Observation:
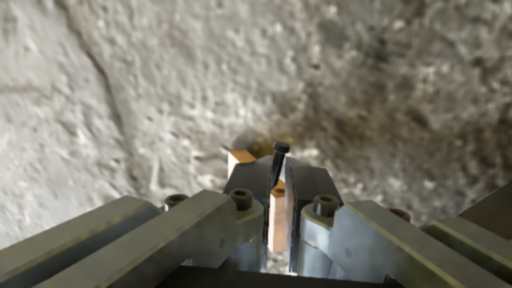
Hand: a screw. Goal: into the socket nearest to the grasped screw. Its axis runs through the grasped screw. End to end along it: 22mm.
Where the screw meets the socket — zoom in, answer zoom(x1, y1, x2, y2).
zoom(200, 130, 310, 240)
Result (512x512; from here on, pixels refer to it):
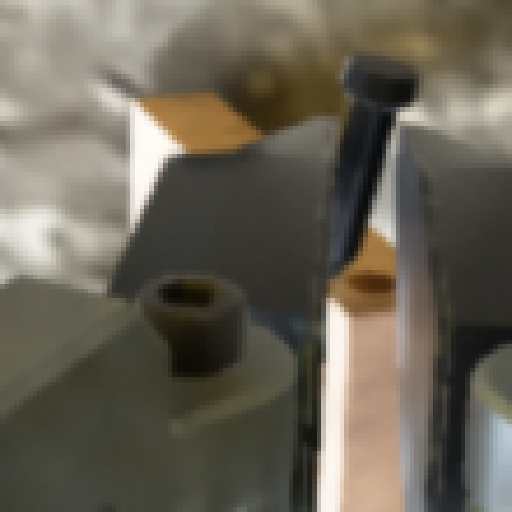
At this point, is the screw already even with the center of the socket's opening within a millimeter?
No
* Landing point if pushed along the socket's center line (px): [328, 322]
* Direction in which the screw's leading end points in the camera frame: [-0.21, 0.93, 0.30]
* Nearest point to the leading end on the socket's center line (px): [373, 239]
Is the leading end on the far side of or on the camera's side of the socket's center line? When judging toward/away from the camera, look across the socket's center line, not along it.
Camera's side
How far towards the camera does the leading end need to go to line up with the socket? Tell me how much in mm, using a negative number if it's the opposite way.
-9.7
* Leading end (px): [330, 277]
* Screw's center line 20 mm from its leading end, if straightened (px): [338, 80]
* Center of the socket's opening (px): [371, 282]
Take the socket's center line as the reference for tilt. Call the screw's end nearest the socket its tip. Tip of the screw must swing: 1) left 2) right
2
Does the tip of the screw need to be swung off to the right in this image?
Yes.
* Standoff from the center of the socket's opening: 4.9 mm
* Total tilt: 11 degrees
